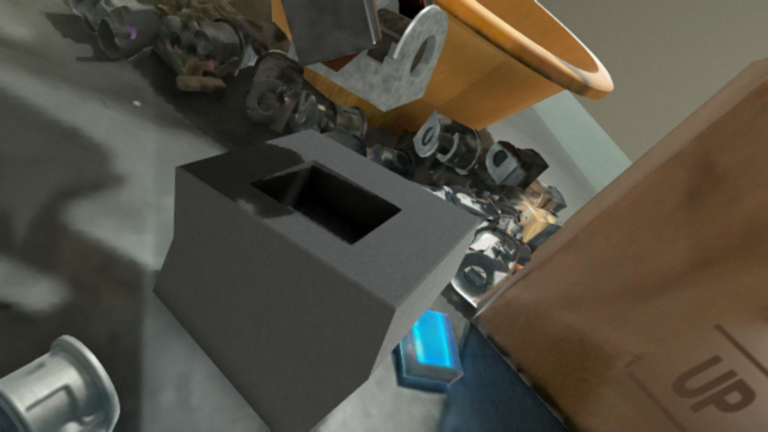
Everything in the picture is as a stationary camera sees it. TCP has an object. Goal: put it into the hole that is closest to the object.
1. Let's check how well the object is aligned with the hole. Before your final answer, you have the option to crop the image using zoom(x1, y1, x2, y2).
zoom(170, 0, 560, 390)
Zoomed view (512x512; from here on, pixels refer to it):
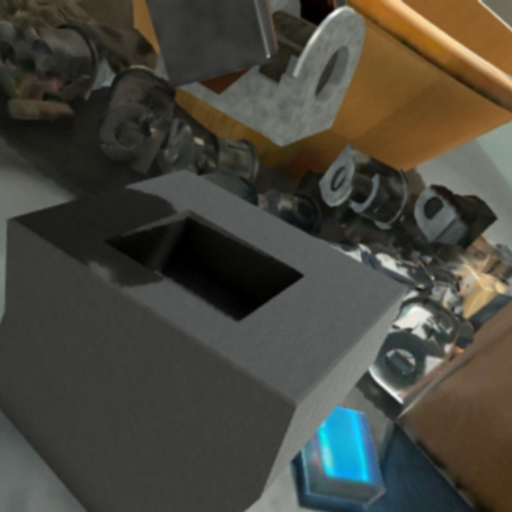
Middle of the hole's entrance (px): (209, 258)
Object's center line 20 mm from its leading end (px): (273, 20)
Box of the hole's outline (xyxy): [102, 209, 306, 323]
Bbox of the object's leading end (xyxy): [154, 66, 331, 147]
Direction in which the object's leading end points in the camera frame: [-0.33, 0.77, 0.55]
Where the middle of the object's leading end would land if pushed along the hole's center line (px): (216, 226)
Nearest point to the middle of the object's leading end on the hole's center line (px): (242, 124)
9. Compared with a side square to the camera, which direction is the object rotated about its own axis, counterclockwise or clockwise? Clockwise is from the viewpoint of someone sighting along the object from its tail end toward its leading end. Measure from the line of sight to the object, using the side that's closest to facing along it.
Clockwise
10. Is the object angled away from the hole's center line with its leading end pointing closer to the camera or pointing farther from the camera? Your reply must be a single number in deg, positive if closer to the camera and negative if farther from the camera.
-3
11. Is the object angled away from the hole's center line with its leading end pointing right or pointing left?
Left
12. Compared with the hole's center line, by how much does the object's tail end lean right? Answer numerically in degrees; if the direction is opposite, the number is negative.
+4
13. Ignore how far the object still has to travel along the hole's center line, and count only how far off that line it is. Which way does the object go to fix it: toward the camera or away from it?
Toward the camera, 18.6 mm.
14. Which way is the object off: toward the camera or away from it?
Away from the camera, 18.6 mm.
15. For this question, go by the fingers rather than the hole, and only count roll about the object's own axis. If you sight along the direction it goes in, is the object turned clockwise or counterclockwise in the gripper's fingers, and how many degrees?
Counterclockwise, 2 degrees
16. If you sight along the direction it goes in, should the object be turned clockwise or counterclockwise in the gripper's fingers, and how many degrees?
Clockwise, 2 degrees
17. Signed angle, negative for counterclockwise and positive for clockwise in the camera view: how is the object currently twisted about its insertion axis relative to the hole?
-3°
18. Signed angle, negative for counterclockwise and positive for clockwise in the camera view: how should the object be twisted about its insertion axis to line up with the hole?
3°
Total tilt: 5 deg
